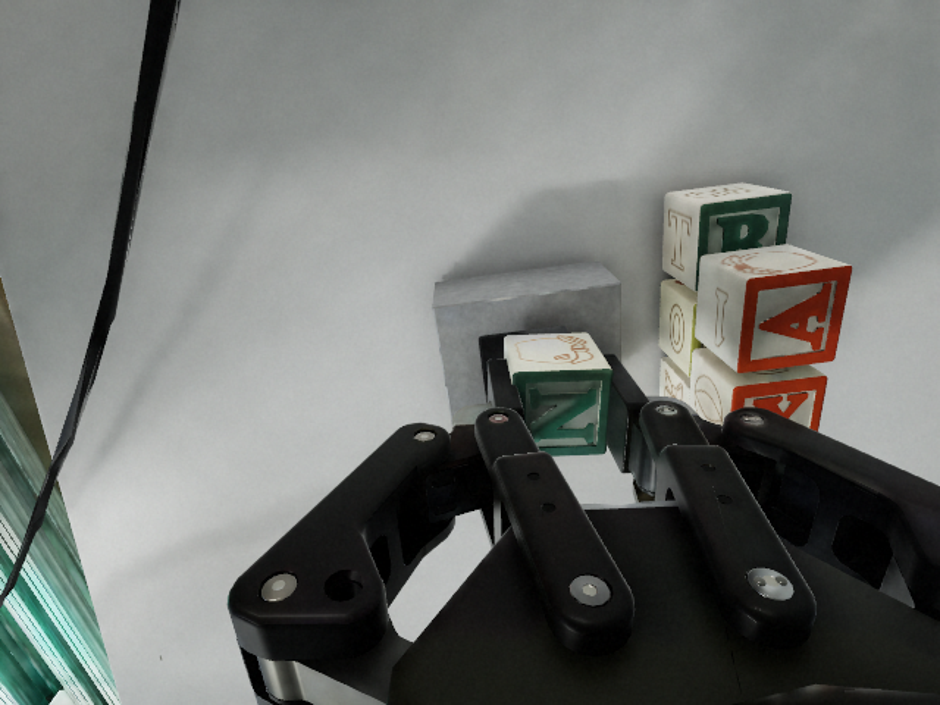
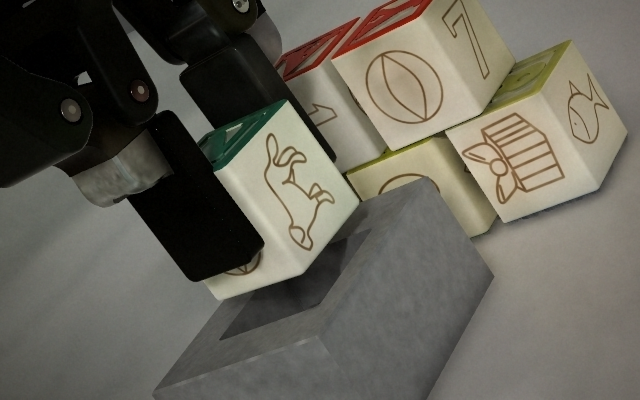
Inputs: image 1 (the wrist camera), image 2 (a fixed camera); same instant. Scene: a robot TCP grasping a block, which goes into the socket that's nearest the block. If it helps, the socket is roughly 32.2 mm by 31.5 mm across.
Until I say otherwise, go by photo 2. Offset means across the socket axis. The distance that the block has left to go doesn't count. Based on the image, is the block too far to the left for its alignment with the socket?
No

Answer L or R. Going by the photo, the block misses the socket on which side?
R

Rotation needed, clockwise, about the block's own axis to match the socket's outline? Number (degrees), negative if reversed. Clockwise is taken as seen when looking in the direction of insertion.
-5
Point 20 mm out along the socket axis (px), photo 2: [247, 215]
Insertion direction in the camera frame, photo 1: [-0.03, -0.40, 0.91]

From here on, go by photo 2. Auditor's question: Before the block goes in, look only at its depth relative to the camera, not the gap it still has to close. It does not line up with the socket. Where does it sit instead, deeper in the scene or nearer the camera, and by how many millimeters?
Deeper in the scene, 6 mm
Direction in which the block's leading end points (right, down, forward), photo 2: [0.55, 0.79, 0.27]

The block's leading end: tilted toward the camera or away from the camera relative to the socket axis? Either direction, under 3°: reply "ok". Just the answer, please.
ok
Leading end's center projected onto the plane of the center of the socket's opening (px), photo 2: [302, 270]
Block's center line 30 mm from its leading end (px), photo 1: [561, 415]
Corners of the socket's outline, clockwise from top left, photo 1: [477, 336], [566, 324], [571, 403], [487, 414]

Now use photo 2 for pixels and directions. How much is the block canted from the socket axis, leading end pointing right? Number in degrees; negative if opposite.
0
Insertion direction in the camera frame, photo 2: [0.55, 0.79, 0.26]
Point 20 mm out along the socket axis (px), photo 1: [533, 397]
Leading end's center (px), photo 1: [545, 372]
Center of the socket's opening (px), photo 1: [525, 371]
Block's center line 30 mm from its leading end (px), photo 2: [217, 150]
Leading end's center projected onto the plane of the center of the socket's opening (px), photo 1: [542, 365]
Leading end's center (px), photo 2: [290, 252]
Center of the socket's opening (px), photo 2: [295, 284]
